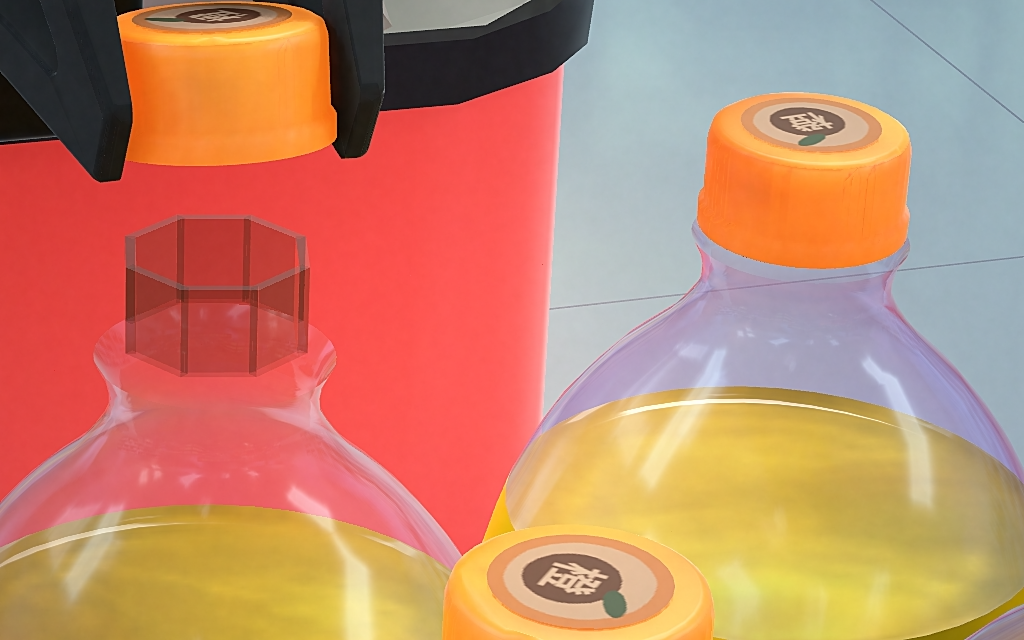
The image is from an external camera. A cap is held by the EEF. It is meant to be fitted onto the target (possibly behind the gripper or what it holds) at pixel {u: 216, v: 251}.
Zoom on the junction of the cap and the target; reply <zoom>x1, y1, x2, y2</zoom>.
<zoom>10, 0, 390, 380</zoom>
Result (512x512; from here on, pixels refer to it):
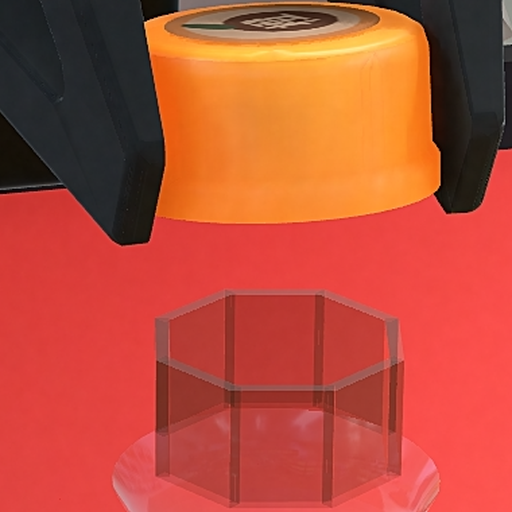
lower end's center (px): (279,188)
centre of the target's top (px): (278,339)
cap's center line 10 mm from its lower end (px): (275,87)
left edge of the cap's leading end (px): (117,194)
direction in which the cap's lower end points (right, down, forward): [0.02, 0.97, 0.26]
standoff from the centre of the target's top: 16.0 mm
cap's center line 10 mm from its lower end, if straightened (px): (281,93)
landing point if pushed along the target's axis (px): (277,336)
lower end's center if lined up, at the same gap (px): (281,190)
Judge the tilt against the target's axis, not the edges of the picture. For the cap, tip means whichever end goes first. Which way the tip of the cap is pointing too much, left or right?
It points too much to the right.
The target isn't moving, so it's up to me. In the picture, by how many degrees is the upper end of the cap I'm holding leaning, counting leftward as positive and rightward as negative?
3.4°
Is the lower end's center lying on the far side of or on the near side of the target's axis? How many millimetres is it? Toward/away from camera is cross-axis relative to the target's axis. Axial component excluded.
0.5 mm to the far side
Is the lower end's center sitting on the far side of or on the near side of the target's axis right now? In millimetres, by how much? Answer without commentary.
0.5 mm to the far side
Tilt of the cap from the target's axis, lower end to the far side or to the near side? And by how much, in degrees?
10.6° to the near side
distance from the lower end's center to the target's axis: 0.6 mm
